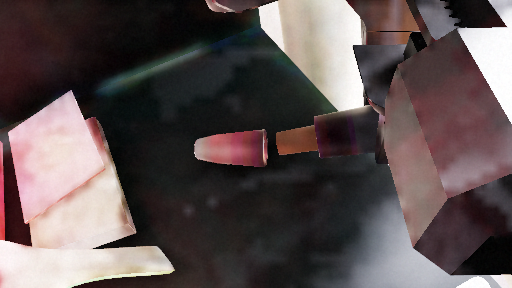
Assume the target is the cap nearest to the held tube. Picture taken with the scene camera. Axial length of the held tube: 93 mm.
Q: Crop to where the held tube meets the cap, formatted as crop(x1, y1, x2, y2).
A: crop(230, 80, 360, 210)
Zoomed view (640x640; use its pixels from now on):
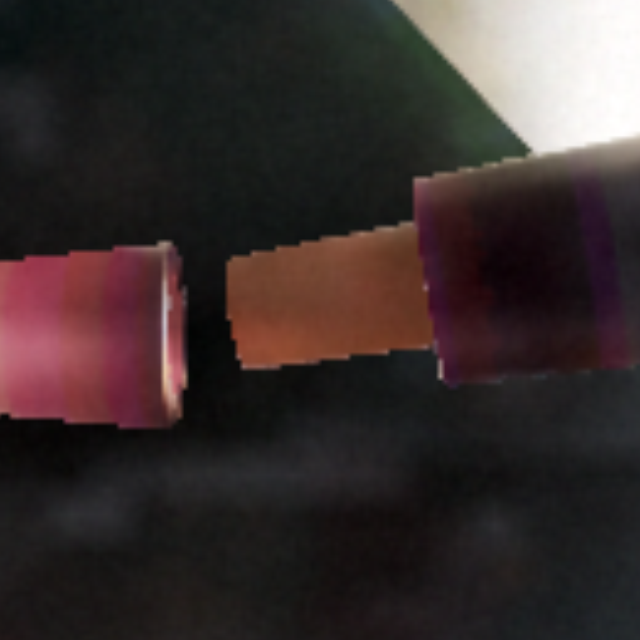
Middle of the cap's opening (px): [175, 335]
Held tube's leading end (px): [234, 314]
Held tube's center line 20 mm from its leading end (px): [435, 281]
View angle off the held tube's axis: 83°
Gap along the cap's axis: 6.2 mm
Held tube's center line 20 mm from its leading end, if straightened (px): [437, 312]
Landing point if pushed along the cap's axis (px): [172, 314]

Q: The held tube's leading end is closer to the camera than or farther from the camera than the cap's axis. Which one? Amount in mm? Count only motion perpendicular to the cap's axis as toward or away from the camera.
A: Unclear from this view: somewhere between 12.0 mm closer and 4.0 mm farther. A closer look or another angle would help.
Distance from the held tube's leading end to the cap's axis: 2.7 mm
